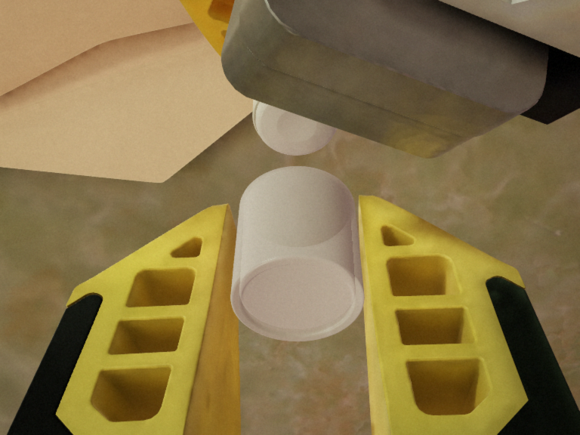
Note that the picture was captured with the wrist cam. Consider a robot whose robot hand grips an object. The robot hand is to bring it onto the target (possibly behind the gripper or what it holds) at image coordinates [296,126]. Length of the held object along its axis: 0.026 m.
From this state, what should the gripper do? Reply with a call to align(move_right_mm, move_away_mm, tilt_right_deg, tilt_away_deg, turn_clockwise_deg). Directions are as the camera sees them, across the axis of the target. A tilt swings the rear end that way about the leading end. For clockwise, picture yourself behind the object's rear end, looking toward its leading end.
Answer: align(-0.4, -1.6, 0, -1, 0)
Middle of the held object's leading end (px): (297, 209)
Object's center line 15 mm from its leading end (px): (297, 259)
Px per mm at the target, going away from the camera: 3.3
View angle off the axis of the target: 35 degrees
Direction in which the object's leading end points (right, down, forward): [0.01, -0.69, 0.72]
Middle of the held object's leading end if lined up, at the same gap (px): (295, 204)
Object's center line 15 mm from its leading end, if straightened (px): (296, 259)
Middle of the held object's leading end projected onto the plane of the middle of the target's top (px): (297, 131)
